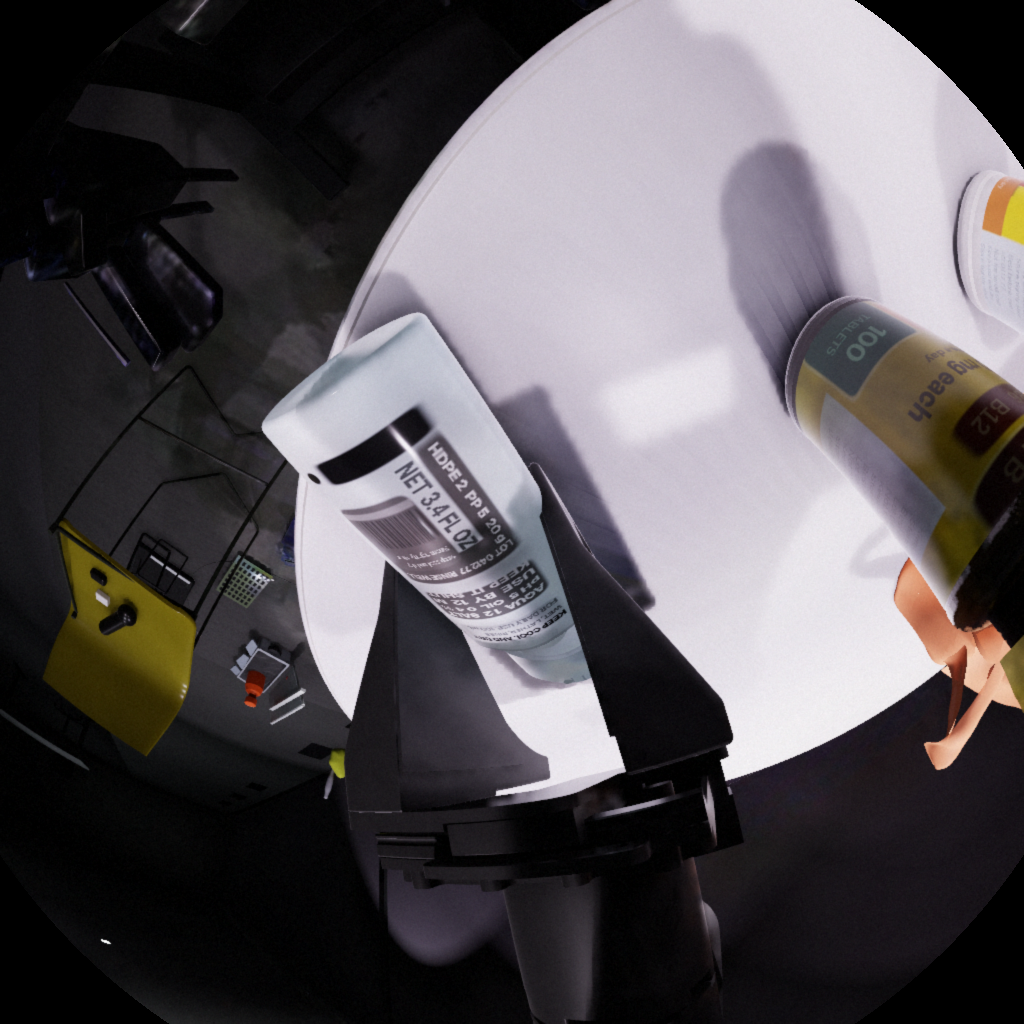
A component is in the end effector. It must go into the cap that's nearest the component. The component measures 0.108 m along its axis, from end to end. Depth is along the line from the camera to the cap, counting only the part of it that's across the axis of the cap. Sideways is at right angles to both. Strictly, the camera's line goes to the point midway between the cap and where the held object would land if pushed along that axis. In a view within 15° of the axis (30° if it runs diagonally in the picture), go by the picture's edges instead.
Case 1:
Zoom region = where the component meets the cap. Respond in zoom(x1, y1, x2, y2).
zoom(450, 470, 680, 700)
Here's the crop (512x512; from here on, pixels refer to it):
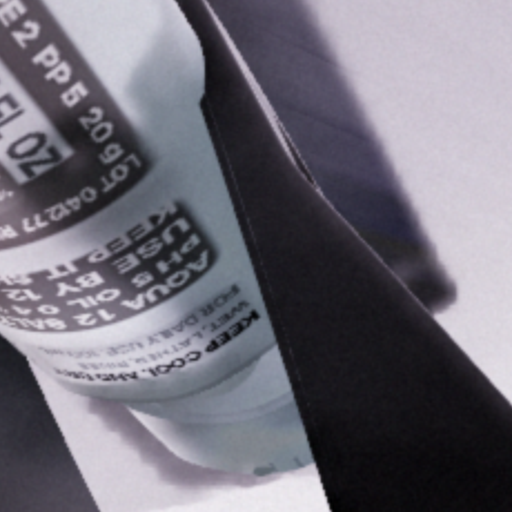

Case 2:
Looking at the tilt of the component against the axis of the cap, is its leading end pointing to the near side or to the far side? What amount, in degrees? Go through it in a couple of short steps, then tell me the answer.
If it were straight, the component would be seen about 37° from end-on
It's seen about 37° from end-on
Its rear end leans 37 - 37 = 0°
So: 0 deg

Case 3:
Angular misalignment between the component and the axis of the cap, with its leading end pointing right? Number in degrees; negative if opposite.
2

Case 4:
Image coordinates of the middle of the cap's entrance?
(241, 336)

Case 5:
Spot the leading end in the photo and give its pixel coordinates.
(212, 347)

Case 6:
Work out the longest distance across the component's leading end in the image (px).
113

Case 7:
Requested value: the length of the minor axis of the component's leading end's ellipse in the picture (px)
91

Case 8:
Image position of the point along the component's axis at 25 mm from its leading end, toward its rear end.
(142, 266)

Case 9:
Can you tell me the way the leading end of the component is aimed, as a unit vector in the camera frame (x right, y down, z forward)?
[0.45, 0.64, 0.62]

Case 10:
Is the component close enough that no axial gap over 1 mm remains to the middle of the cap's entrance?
Yes

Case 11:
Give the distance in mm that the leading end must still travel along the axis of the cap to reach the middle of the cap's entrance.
0.4 mm

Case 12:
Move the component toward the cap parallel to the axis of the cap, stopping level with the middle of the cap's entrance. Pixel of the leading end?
(213, 348)

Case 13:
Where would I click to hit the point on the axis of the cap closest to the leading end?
(241, 335)
